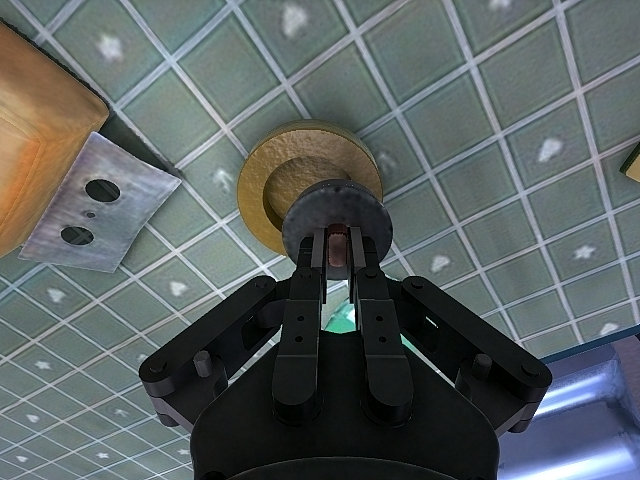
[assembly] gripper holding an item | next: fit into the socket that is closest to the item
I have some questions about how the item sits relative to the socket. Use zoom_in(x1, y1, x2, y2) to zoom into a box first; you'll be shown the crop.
zoom_in(230, 90, 490, 350)
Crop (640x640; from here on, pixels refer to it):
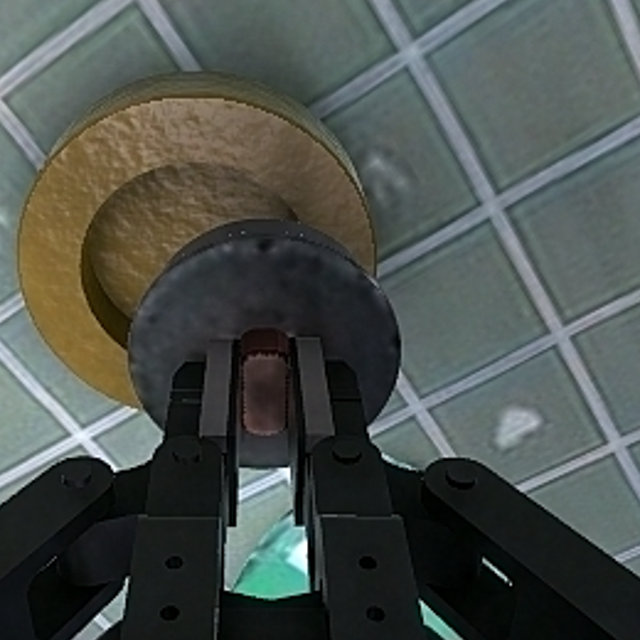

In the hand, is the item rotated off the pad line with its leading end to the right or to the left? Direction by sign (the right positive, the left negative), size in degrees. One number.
0

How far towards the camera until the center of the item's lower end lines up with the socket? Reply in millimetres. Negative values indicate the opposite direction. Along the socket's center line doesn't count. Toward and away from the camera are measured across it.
-0.7
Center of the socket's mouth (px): (196, 275)
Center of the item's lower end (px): (262, 325)
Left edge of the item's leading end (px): (147, 322)
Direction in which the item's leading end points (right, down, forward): [0.02, -0.54, 0.84]
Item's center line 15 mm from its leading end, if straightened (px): (264, 358)
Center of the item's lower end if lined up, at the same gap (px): (192, 326)
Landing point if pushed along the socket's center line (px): (259, 274)
